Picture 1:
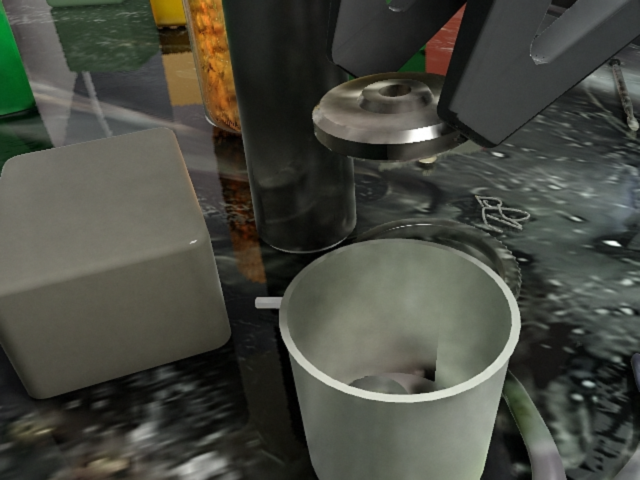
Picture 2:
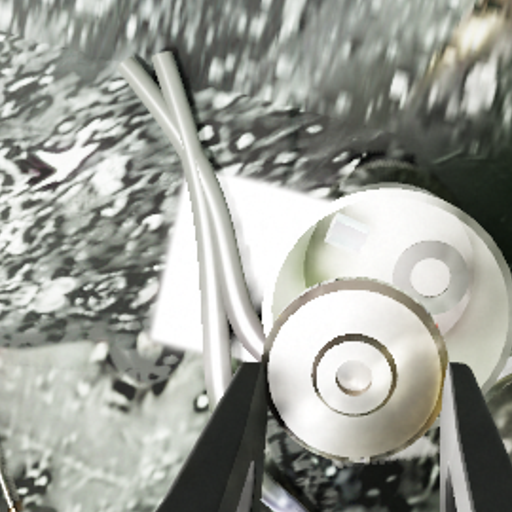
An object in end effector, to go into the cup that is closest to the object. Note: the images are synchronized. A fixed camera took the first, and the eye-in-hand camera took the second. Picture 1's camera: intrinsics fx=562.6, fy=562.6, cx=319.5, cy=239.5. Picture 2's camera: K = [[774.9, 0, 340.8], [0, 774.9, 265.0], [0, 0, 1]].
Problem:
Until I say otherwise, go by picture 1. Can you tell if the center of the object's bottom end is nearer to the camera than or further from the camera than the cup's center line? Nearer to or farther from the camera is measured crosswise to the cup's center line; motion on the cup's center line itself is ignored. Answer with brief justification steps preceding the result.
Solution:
Picture 1: leading end at [395, 126], cup at [396, 306]
Picture 2: leading end at [355, 365], cup at [389, 316]
Let g be the gap along the axis, d the offset away from picture 1's camera, and s the offset to the right in picture 1
s ≈ -0.3 mm
In picture 1 it looks 33.9 mm out along the axis: 0.74 g + 0.67 d = 33.9
In picture 2 it looks -5.7 mm across the axis (right is positive): 0.78 d - 0.62 s = -5.7
Solving: g = 52.6 mm, d = -7.5 mm
=> nearer
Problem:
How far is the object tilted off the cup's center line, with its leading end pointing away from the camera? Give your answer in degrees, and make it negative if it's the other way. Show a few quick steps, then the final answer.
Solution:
If it were straight, the object would be seen about 66° from end-on
It's seen about 65° from end-on
Its rear end leans 66 - 65 = 1° nearer to the camera, so its leading end points further from the camera
=> +1
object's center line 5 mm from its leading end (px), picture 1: [395, 101]
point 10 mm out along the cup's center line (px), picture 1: [396, 275]
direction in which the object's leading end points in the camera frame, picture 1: [0.10, 0.81, 0.58]
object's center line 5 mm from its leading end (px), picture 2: [354, 374]
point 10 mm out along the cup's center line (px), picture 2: [389, 327]
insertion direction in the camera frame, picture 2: [0.06, -0.19, 0.98]
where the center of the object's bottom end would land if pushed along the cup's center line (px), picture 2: [364, 295]
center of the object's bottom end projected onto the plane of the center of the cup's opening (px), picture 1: [394, 327]
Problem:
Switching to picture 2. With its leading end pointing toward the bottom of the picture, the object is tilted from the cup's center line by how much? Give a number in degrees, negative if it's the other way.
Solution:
+2
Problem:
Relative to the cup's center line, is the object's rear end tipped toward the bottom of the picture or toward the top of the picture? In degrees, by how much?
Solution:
up, 2°
